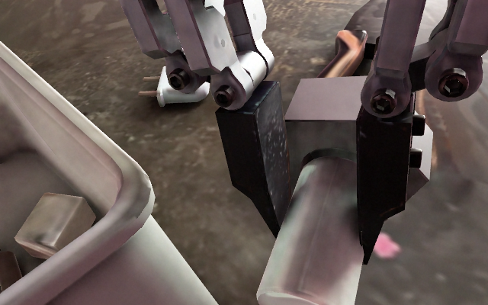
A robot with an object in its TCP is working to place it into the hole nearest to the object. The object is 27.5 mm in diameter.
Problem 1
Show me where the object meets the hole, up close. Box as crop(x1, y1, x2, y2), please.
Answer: crop(150, 25, 430, 305)
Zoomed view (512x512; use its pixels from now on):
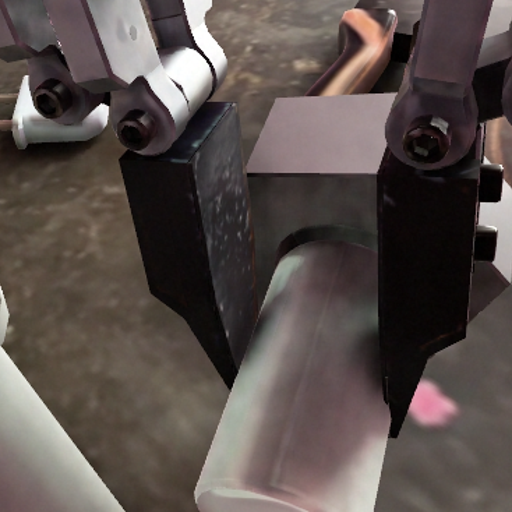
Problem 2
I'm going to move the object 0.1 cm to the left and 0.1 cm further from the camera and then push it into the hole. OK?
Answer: No. That move goes the wrong way. Move the object 0.1 cm to the left and 0.1 cm nearer to the camera. Then guide it straight in.
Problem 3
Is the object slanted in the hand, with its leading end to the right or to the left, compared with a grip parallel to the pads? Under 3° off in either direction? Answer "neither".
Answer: neither
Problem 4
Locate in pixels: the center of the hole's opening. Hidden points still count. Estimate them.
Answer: [343, 274]
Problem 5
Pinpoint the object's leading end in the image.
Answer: [343, 284]
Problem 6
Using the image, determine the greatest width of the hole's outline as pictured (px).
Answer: 146 px
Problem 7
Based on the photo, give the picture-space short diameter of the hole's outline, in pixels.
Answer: 90 px
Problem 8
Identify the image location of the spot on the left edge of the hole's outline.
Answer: [274, 255]
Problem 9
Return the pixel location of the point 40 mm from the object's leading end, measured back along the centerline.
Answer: [293, 463]
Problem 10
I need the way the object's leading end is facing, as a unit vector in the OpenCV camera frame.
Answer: [0.36, -0.71, 0.61]
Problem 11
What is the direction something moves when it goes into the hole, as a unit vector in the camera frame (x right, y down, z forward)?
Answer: [0.35, -0.71, 0.61]
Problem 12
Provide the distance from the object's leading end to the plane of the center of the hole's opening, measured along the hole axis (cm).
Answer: 0.1 cm
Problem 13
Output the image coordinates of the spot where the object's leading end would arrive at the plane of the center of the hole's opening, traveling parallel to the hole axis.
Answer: [345, 279]
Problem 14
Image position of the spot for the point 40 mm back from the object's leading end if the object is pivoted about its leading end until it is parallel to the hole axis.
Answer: [295, 464]
